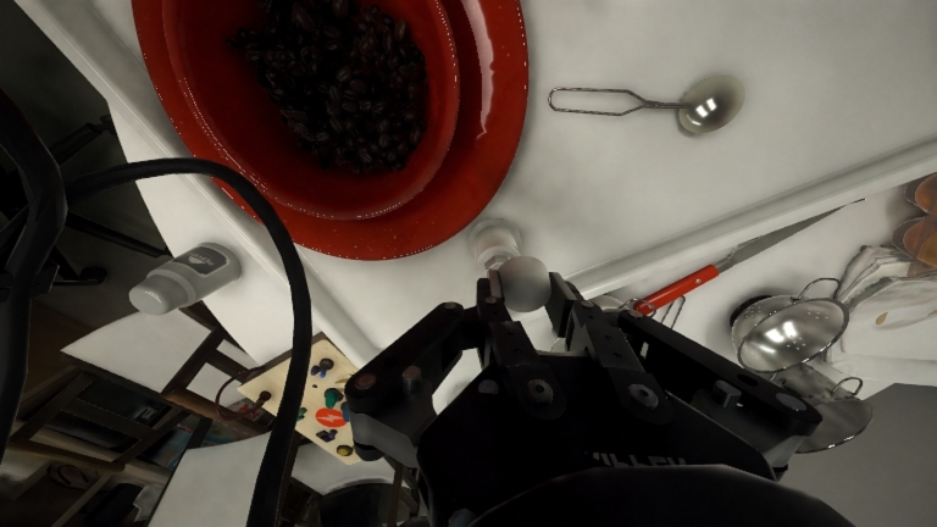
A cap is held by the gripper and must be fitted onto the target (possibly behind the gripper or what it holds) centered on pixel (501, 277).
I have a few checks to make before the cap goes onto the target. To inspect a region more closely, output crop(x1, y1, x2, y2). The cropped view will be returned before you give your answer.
crop(440, 180, 590, 330)
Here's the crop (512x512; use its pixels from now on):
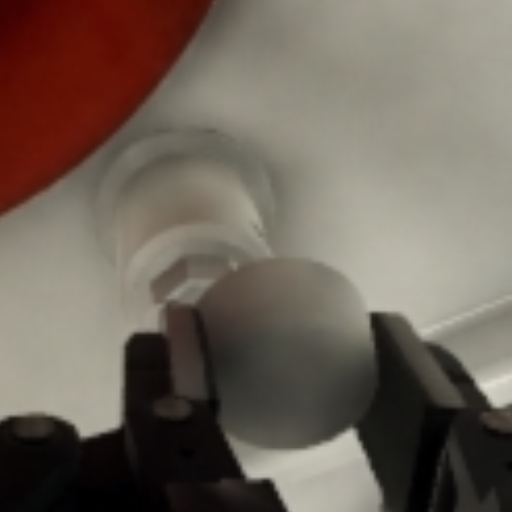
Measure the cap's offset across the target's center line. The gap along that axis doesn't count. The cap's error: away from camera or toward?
Toward the camera.
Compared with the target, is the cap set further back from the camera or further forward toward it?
Further forward
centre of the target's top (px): (207, 329)
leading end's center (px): (277, 333)
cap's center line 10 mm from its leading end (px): (285, 369)
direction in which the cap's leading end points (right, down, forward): [0.03, -0.56, 0.83]
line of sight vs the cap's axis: 38 deg
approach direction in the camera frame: [0.00, -0.46, 0.89]
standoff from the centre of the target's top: 34 mm
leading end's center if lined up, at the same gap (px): (225, 420)
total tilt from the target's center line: 7 deg
